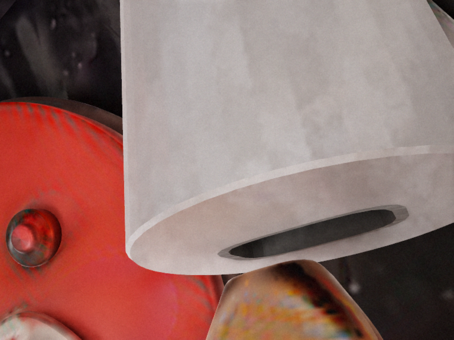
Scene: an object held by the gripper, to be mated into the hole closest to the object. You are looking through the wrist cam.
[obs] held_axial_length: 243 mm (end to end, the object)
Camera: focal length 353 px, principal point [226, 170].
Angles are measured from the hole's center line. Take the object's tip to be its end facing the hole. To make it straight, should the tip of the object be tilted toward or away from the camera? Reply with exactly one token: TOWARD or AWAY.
TOWARD
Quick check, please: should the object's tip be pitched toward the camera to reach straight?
Yes
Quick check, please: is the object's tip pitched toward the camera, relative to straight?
No
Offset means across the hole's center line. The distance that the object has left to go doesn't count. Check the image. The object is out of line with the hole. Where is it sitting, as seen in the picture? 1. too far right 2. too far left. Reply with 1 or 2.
2
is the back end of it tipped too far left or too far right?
left
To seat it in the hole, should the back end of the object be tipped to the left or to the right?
right
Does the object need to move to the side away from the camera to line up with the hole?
Yes
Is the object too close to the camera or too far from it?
Too close
